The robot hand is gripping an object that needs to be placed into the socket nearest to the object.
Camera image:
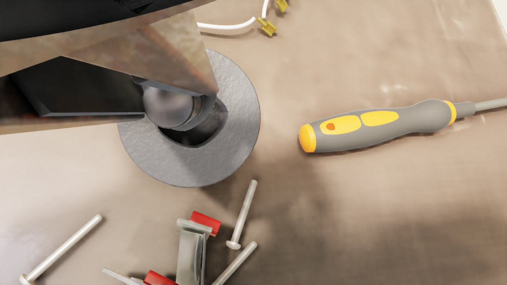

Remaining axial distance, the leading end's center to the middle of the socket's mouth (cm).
Hard to tell when looking along the axis: about 0.60 to 2.00 cm. A look from the side would settle it.
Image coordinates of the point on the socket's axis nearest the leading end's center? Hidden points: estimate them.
(192, 117)
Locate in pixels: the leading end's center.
(179, 99)
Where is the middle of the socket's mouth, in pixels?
(191, 117)
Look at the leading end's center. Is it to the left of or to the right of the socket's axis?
left
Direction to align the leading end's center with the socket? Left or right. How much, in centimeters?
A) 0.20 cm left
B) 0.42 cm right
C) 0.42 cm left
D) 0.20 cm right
B
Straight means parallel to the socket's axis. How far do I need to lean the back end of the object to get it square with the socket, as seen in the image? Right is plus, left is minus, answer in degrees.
15°
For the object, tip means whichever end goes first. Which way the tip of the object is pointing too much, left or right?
It points too much to the right.
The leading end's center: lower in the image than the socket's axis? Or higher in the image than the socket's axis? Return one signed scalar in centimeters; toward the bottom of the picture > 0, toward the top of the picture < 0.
-0.58
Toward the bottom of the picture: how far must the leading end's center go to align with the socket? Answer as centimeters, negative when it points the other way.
0.58
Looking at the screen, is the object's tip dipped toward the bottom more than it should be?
No
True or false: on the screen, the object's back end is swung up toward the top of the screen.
False
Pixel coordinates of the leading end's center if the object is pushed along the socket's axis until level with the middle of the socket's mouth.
(179, 101)
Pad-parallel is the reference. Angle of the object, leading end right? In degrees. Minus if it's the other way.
2
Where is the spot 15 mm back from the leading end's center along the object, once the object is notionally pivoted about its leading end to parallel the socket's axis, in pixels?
(180, 96)
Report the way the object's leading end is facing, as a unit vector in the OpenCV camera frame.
[0.04, -0.19, 0.98]
